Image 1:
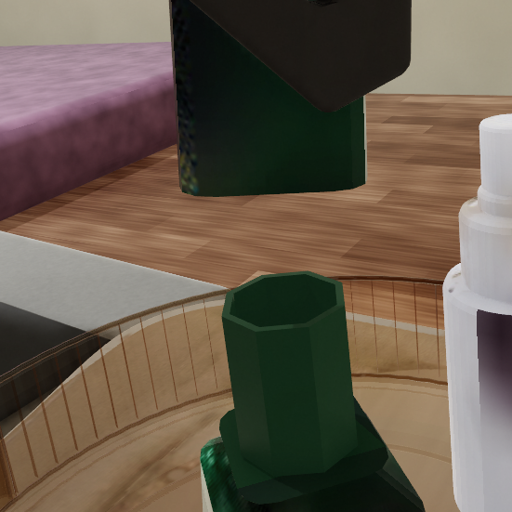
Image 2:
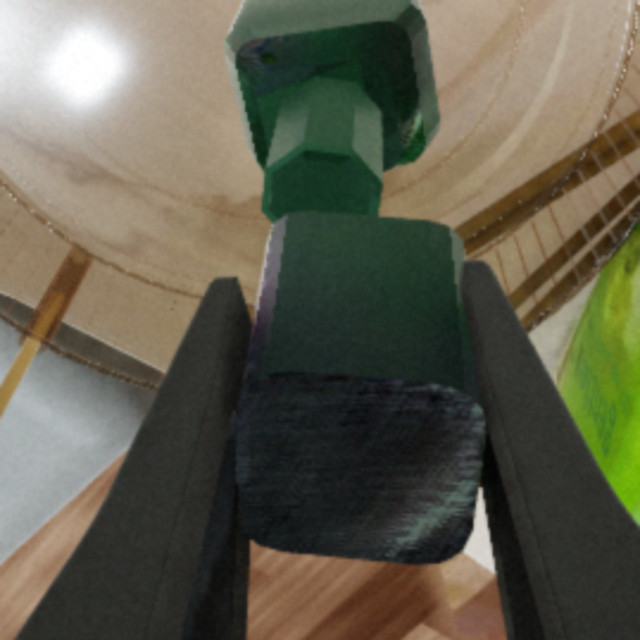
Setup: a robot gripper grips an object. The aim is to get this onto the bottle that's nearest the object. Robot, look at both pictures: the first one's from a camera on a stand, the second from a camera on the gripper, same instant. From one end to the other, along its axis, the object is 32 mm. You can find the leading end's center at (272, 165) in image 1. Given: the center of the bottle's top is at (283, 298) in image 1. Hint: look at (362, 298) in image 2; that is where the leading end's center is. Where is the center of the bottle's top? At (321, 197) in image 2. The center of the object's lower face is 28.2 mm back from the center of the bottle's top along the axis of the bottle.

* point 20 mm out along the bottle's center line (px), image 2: (314, 265)
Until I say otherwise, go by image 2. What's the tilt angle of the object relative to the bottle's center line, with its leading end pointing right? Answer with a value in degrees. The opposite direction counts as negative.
1
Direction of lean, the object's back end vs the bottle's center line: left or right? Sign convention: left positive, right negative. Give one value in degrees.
1
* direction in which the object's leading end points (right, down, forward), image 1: [0.03, 0.97, 0.25]
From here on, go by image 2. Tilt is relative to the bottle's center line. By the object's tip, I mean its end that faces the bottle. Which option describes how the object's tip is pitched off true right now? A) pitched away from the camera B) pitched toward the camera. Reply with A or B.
A
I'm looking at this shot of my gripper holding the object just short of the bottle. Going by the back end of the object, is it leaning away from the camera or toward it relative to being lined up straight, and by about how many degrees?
Toward the camera, 4°
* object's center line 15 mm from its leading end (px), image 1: (269, 75)
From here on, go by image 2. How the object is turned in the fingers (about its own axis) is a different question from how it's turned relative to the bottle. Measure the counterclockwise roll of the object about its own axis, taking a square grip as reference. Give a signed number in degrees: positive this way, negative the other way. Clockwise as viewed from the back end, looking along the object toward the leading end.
-9
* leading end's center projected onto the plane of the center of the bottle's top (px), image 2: (363, 196)
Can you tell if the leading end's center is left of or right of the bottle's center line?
right
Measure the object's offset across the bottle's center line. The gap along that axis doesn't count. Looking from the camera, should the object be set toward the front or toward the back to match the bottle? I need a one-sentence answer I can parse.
It should be set toward the back.
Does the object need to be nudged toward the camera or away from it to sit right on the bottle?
Away from it
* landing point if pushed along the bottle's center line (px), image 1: (290, 319)
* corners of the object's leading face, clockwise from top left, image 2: (268, 207), (470, 223), (450, 384), (261, 368)
